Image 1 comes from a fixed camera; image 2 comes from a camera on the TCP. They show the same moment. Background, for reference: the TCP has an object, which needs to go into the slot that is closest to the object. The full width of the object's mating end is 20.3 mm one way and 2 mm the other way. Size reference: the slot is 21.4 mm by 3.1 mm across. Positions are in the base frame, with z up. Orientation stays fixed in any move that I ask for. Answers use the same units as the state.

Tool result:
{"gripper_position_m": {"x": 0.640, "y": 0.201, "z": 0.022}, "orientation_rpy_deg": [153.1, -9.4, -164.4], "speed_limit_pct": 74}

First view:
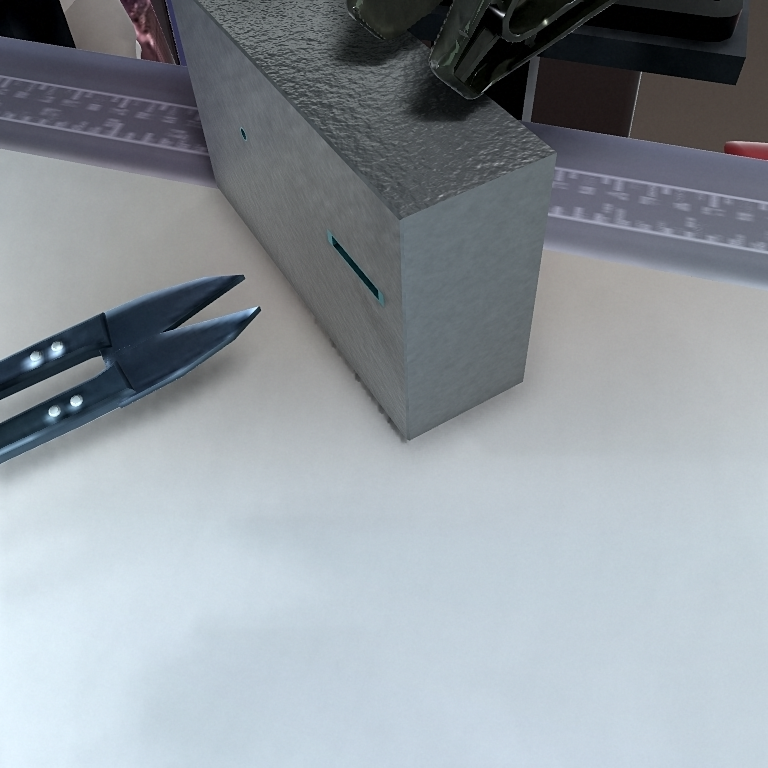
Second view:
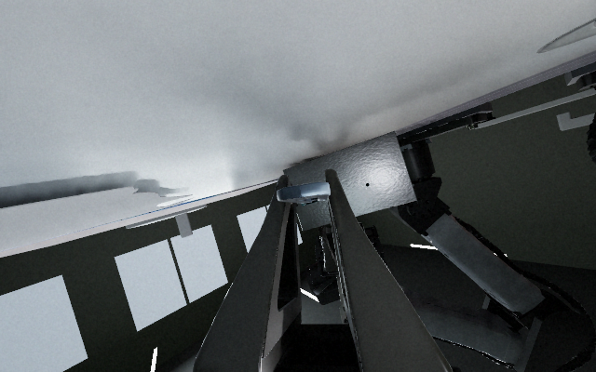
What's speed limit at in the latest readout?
74%
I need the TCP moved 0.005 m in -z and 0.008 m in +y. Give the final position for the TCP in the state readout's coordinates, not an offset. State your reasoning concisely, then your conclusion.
Now at {"x": 0.640, "y": 0.201, "z": 0.022}
Move by {"x": 0.000, "y": 0.008, "z": -0.005}
x: 0.640 + 0.000 = 0.640
y: 0.201 + 0.008 = 0.209
z: 0.022 - 0.005 = 0.017
Answer: {"x": 0.640, "y": 0.209, "z": 0.017}
